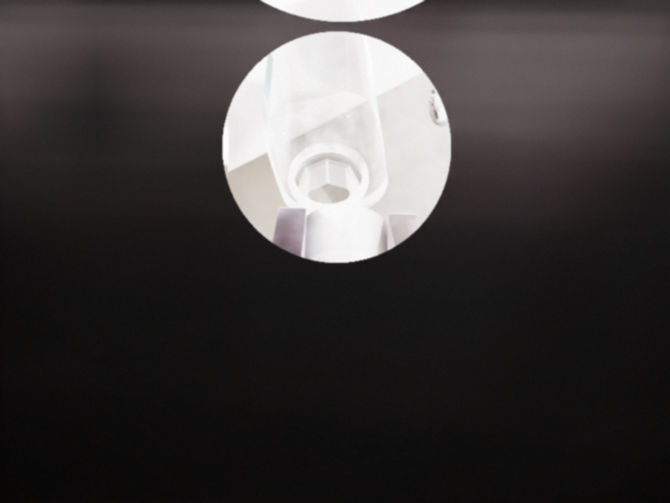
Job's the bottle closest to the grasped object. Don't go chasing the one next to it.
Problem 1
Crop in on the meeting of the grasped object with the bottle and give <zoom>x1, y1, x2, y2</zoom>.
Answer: <zoom>230, 110, 420, 300</zoom>
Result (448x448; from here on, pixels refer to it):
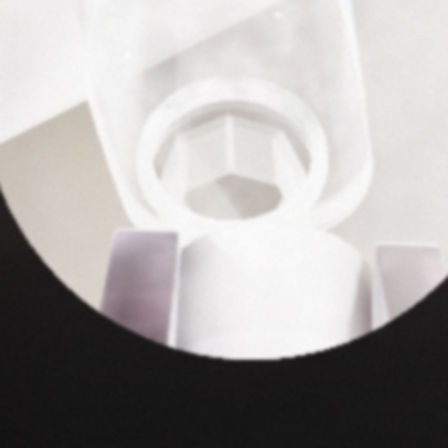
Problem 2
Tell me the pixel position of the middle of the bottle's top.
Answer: (234, 225)
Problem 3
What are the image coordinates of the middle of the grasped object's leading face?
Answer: (269, 284)
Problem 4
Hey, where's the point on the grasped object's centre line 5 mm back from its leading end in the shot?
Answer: (268, 322)
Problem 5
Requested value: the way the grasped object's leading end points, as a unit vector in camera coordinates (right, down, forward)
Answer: [0.01, -0.82, 0.57]
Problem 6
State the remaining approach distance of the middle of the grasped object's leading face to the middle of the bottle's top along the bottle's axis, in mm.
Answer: 20 mm
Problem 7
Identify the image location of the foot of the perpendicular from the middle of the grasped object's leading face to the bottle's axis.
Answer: (237, 328)
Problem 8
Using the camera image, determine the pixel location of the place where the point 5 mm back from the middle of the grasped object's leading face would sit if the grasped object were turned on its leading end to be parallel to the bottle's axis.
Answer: (270, 313)
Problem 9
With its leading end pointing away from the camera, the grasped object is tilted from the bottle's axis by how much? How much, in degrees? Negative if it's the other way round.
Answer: -16
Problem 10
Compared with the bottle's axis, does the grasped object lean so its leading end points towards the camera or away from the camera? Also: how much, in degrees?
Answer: Towards, 16 degrees
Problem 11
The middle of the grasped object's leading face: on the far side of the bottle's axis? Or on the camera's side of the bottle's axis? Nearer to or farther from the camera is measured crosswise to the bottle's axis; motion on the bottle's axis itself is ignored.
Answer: Camera's side
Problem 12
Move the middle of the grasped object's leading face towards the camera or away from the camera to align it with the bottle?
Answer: Away
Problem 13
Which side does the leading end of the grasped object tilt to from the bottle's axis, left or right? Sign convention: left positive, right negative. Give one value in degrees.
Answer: -3
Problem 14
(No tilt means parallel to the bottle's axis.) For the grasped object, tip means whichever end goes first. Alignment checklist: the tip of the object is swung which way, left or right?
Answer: right
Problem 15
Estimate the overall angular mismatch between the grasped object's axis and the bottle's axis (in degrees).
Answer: 16 degrees
